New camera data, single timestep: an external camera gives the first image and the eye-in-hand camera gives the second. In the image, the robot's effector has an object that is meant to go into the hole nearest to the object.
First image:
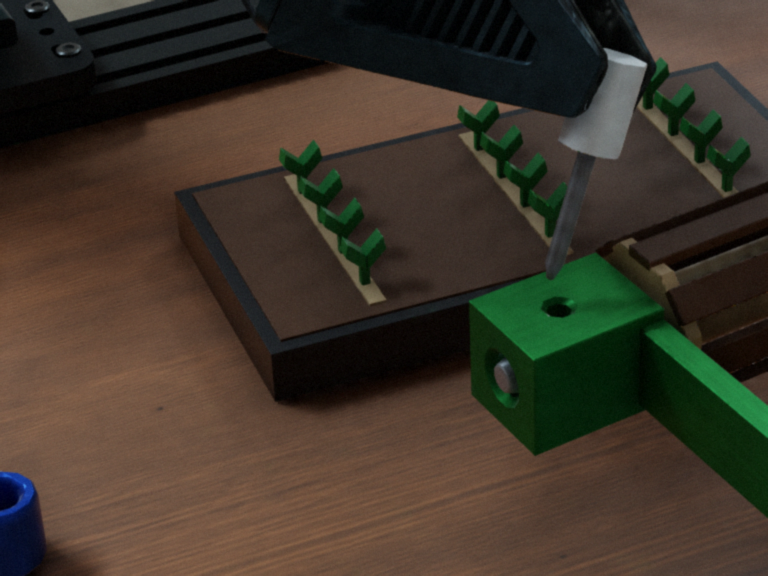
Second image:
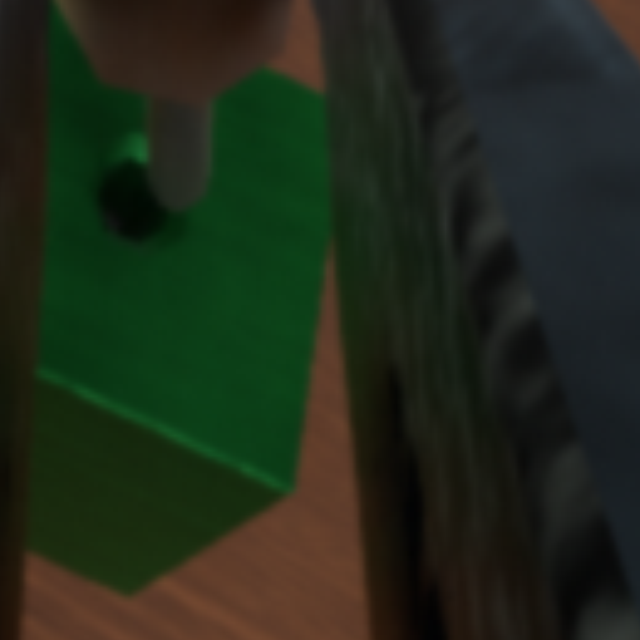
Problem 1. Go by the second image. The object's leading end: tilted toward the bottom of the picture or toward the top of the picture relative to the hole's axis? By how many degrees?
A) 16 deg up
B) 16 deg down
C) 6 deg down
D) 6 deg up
B
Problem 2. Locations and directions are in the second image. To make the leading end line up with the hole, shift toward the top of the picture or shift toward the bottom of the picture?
up
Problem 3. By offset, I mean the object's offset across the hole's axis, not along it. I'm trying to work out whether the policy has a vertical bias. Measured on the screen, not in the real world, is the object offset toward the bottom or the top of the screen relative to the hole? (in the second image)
Bottom
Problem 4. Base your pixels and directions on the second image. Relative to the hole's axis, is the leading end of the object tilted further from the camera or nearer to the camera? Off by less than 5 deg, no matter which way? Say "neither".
further
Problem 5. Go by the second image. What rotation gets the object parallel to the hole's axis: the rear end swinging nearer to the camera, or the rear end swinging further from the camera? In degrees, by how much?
further, 19 deg
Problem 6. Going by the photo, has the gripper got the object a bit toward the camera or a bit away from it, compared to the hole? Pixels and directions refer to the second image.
A bit toward the camera, 1.9 mm.
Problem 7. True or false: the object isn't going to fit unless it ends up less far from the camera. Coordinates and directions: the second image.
False
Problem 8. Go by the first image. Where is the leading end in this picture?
(549, 279)
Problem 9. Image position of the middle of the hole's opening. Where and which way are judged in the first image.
(559, 307)
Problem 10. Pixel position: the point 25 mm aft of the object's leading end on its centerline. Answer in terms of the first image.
(580, 177)
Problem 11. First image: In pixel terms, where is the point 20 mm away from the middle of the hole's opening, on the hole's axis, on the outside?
(559, 235)
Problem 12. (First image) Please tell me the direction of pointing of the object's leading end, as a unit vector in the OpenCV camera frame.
[-0.26, 0.93, 0.28]
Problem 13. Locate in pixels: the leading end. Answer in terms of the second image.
(179, 199)
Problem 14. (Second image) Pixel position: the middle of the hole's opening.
(140, 192)
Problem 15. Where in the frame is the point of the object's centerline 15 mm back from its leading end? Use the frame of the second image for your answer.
(179, 106)
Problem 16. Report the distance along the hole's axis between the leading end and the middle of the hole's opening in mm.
6.6 mm
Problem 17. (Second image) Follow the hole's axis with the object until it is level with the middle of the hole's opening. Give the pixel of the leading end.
(141, 234)
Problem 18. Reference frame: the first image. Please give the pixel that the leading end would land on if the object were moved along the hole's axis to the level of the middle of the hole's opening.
(549, 302)
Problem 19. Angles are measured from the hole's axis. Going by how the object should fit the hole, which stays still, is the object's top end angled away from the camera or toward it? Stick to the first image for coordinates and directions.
The top end is angled 20 degrees away from the camera.
